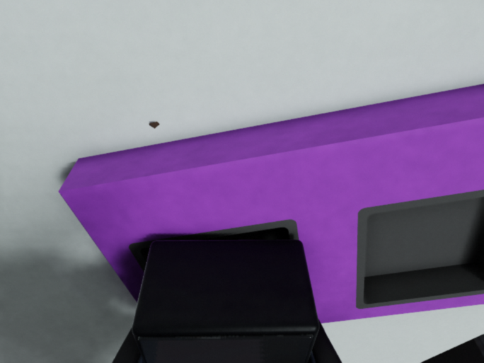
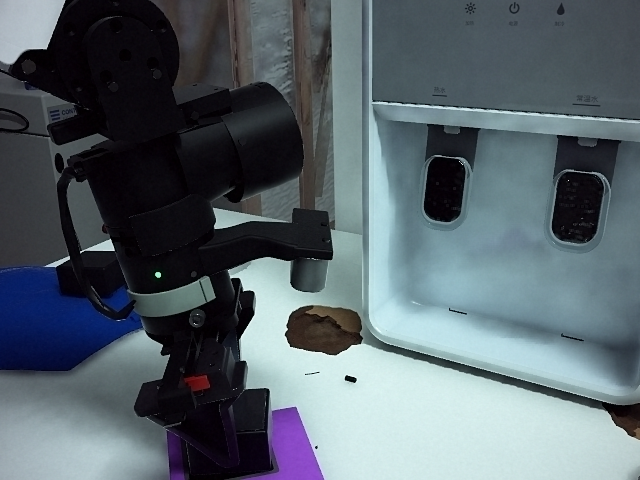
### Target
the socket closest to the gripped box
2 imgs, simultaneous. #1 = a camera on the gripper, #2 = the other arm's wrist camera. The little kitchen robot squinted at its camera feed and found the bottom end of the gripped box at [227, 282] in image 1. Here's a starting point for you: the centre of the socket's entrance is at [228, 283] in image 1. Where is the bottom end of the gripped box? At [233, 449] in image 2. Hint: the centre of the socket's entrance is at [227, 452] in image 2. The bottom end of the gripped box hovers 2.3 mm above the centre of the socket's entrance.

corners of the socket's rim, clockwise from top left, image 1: [138, 248], [287, 226], [301, 312], [184, 326]
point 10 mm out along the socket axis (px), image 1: [228, 308]
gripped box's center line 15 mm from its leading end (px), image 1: [227, 322]
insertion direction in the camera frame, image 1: [-0.02, -0.63, 0.78]
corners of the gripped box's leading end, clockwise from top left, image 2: [200, 428], [272, 424], [270, 471], [190, 476]
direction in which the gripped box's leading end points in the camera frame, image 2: [0.05, 0.93, 0.36]
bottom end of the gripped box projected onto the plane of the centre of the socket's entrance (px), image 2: [234, 452]
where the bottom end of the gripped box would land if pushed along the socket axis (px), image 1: [227, 277]
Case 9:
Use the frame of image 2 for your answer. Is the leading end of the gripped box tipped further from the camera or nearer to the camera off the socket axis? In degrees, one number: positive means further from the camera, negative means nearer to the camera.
0
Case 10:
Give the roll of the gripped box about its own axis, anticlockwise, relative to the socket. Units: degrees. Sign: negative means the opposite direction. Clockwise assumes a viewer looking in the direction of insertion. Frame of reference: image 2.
-12
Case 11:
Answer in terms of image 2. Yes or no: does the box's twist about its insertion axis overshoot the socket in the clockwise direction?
Yes
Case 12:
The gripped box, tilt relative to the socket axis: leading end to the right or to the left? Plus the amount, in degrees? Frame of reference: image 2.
1 degree right
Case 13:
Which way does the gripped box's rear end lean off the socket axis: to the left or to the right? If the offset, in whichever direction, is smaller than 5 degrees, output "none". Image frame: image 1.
none
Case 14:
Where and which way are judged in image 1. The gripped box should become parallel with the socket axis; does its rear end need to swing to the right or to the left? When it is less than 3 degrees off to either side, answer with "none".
none
